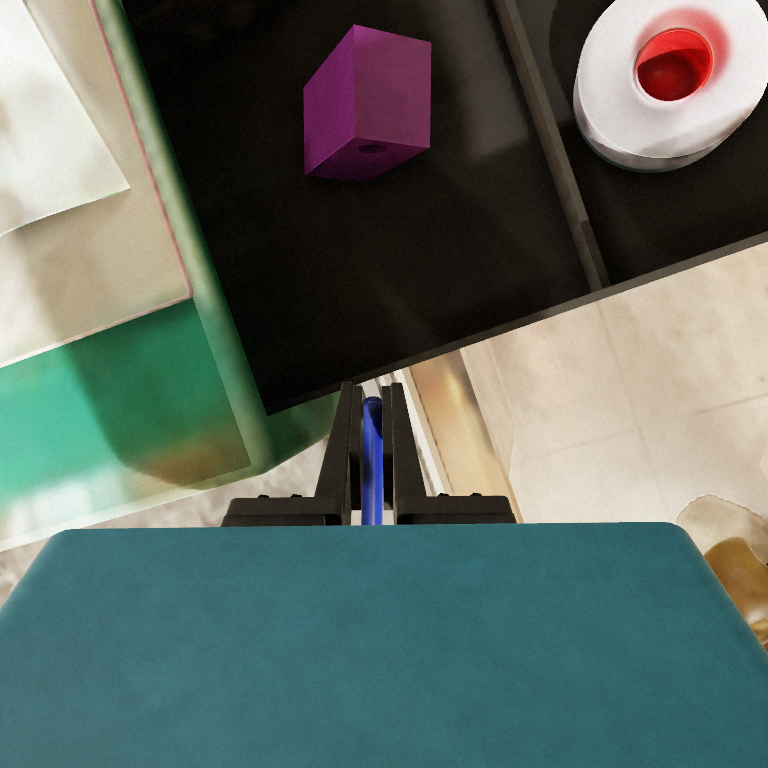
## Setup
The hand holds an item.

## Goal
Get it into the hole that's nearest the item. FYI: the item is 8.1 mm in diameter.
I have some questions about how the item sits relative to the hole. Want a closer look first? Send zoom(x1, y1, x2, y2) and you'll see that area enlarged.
zoom(150, 60, 620, 530)
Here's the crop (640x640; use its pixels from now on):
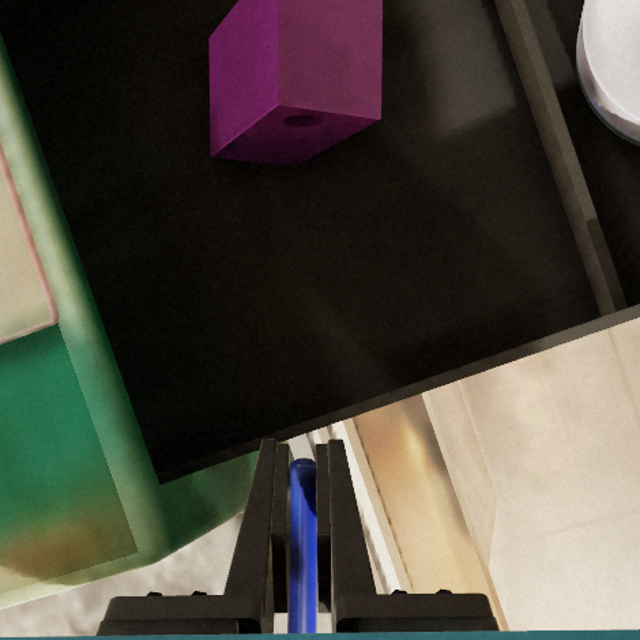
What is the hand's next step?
Tilt the item's back end 3° towards the camera, pivoting on its leading end. Shift the item 3 mm away from the camera. Then slide it straight in.
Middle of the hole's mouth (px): (303, 121)
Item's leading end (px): (304, 459)
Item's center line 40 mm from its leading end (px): (302, 600)
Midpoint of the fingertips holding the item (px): (303, 478)
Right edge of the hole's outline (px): (323, 121)
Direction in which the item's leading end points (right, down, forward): [0.02, -0.99, -0.16]
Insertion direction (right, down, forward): [0.00, -0.99, -0.11]
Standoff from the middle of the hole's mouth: 88 mm
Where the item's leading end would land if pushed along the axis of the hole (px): (304, 117)
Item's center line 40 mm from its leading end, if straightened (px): (304, 603)
